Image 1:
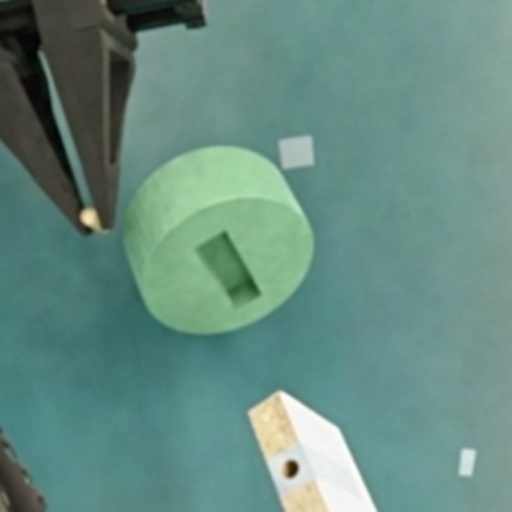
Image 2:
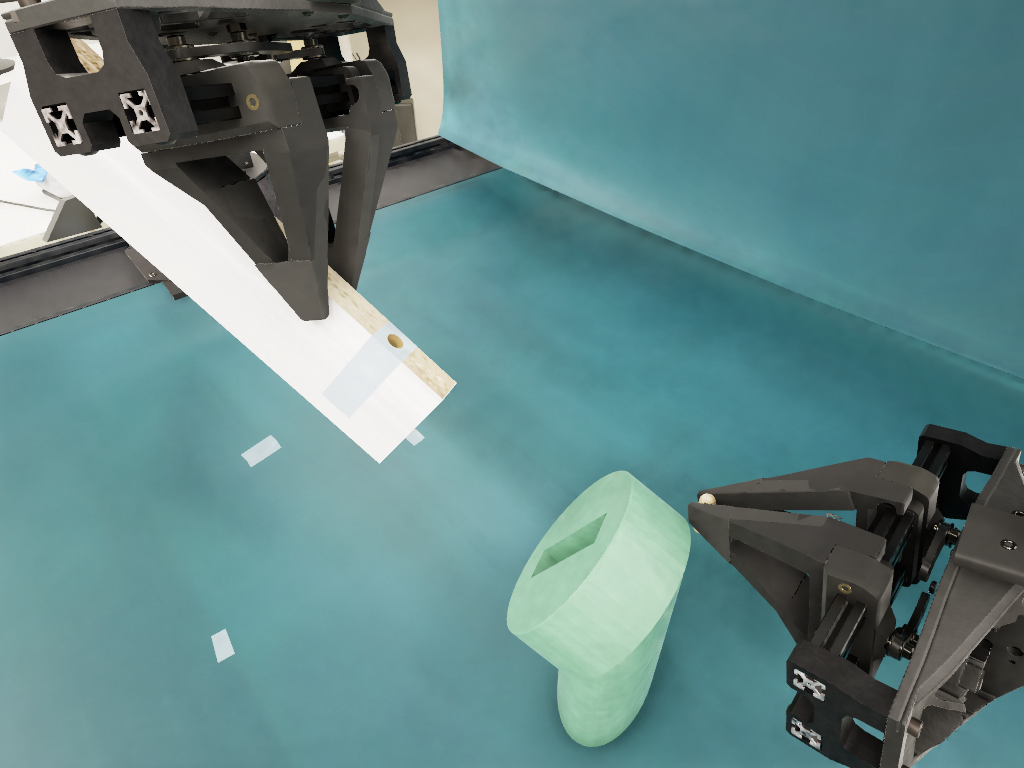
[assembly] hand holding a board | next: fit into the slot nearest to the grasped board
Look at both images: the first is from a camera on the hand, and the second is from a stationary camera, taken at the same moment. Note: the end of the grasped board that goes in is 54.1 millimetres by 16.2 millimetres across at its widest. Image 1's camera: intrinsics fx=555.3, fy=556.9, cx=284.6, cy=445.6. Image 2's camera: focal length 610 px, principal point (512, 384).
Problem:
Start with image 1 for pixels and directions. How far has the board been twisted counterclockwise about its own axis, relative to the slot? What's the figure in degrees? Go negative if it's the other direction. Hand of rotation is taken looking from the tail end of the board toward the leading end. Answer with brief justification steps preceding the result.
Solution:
Across its leading end, its midline runs from (282, 430) to (311, 411)
Matched to the slot, that would run from (280, 429) to (312, 413)
So it's rolled about 14° counterclockwise
Answer: 14

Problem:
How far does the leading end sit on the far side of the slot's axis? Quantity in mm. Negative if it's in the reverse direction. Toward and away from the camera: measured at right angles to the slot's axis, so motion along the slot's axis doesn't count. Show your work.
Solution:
Image 1: leading end at (296, 421), slot at (230, 273)
Image 2: leading end at (417, 424), slot at (567, 546)
Let g be the gap along the axis, d the offset away from image 1's camera, and s the offset to the right in image 1
s ≈ -0.4 mm
In image 1 it looks 68.8 mm out along the axis: 0.76 g + 0.65 d = 68.8
In image 2 it looks 88.0 mm out along the axis: 0.96 g + 0.26 d - 0.15 s = 88.0
Solving: g = 92.1 mm, d = -1.8 mm
Answer: -1.8

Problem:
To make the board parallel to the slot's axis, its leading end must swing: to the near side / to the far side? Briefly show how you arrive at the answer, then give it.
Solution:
If it were straight, the board would be seen about 65° from end-on
It's seen about 61° from end-on
Its tail end leans 65 - 61 = 4° to the near side, so its leading end points to the far side
Answer: Near side

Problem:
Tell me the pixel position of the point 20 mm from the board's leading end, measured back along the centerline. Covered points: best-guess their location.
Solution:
(312, 458)

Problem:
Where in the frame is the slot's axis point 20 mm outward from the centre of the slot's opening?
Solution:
(243, 302)

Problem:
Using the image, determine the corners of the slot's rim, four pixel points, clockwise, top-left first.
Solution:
(192, 248), (225, 229), (262, 295), (234, 310)

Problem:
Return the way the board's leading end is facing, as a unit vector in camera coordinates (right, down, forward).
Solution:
[-0.33, -0.82, 0.46]

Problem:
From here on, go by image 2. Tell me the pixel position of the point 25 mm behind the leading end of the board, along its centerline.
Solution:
(376, 388)

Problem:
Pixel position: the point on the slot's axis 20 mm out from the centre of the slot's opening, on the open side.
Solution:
(534, 521)

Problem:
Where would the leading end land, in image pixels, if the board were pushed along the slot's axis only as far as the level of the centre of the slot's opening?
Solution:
(569, 545)

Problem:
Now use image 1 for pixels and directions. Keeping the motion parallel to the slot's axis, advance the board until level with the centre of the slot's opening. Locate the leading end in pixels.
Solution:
(229, 272)
